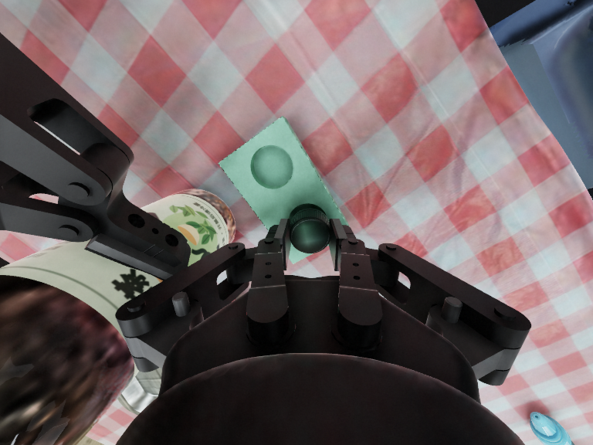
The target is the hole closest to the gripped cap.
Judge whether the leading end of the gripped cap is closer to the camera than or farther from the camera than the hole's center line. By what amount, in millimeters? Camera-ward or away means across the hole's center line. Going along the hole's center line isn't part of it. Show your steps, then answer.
Leading end at (309, 226), hole at (307, 222)
Gap along the axis ≈ 3.0 mm
Pushed straight in, it lands at (309, 224)
Its miss has a component of 2.2 px farther from the camera
Scale that way ≈ 1.18 px/mm
Offset = 2.2 / 1.18 = 1.9 mm
Final answer: 1.9 mm farther

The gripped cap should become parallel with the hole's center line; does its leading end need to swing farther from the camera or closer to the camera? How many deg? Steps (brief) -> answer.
Leading end at (309, 226)
10 mm back along its center line: (310, 232)
If it were straight, that would be at (310, 231)
The difference has a component of 0.7 px farther from the camera
At about 1.25 px/mm, that's 0.7 / 1.25 = 0.6 mm
Its back end leans asin(0.6 / 10) = 3° that way, so its leading end points closer to the camera
Final answer: 3° farther
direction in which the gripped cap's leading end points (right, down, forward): [0.05, -0.43, 0.90]
